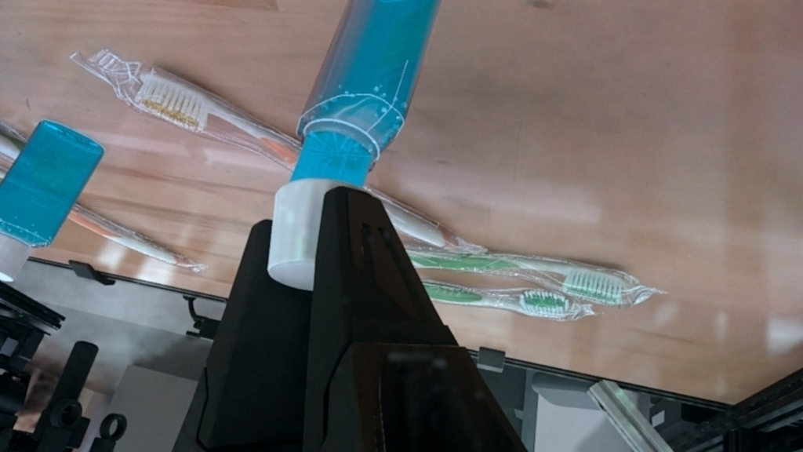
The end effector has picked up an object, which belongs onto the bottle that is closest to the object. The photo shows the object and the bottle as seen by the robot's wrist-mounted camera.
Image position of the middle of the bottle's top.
(322, 197)
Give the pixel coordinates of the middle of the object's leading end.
(327, 201)
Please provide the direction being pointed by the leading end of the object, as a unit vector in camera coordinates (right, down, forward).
[0.04, -0.92, 0.38]
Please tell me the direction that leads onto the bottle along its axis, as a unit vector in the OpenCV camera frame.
[0.24, -0.86, 0.44]
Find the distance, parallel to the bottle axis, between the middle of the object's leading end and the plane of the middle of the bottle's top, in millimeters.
5.2 mm
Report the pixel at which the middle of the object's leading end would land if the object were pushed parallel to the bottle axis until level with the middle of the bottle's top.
(333, 182)
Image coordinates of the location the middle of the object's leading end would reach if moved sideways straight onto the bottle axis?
(315, 215)
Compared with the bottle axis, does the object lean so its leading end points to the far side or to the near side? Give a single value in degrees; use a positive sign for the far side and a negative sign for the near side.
-1
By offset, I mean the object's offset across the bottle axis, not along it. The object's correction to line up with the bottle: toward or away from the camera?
Away
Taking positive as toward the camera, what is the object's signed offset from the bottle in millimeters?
+9.5 mm
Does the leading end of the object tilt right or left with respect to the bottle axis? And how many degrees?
12 degrees left
